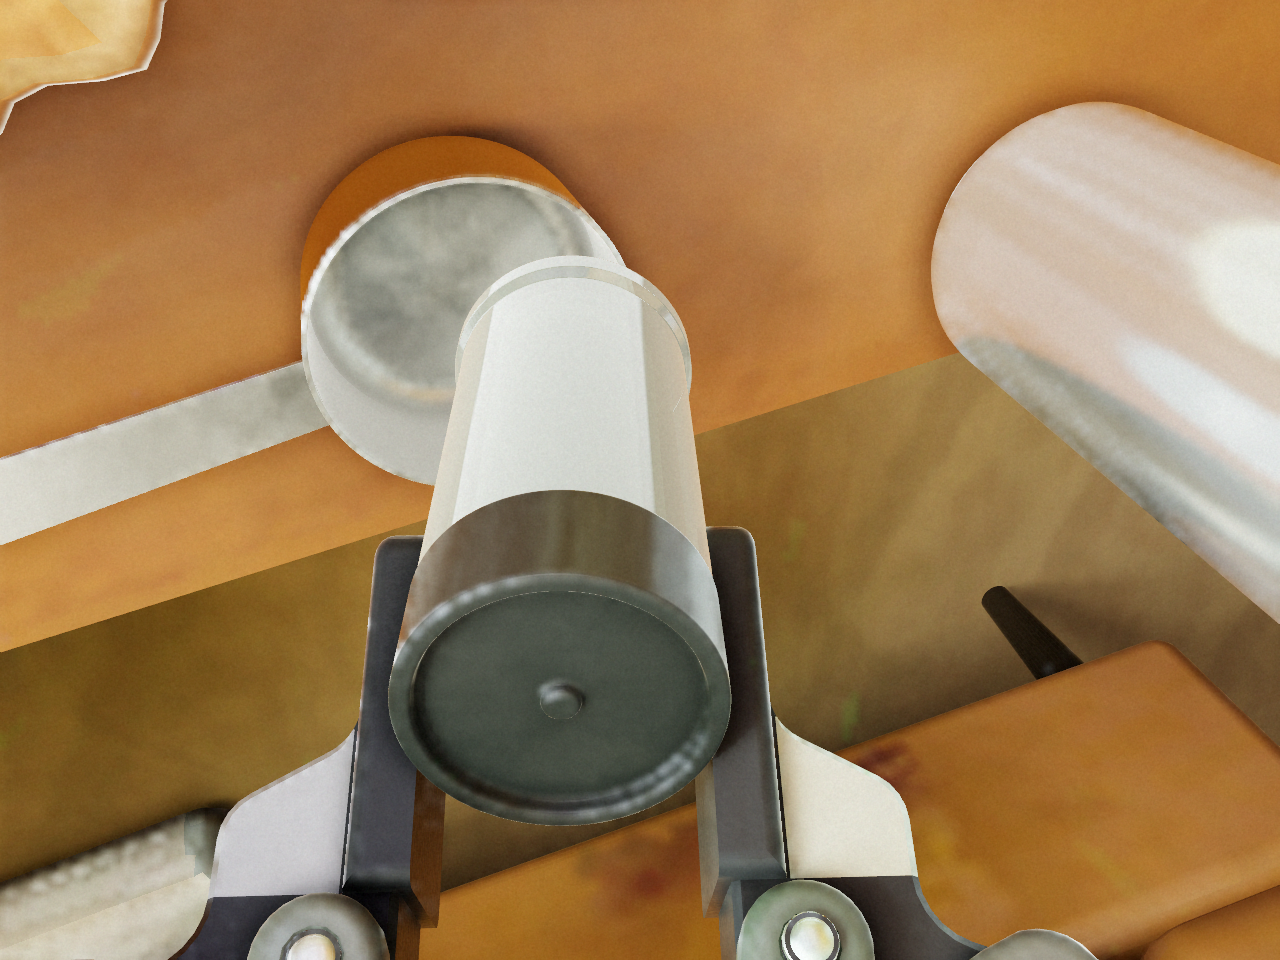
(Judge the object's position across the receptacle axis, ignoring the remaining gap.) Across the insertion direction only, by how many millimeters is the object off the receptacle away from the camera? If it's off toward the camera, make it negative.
-3.3 mm
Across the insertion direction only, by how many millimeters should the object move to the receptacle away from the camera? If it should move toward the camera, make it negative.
+3.3 mm
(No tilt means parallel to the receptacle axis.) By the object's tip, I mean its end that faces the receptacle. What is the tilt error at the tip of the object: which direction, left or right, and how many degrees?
Right, 14°
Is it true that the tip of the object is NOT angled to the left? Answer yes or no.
yes
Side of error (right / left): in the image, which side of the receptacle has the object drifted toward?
Right
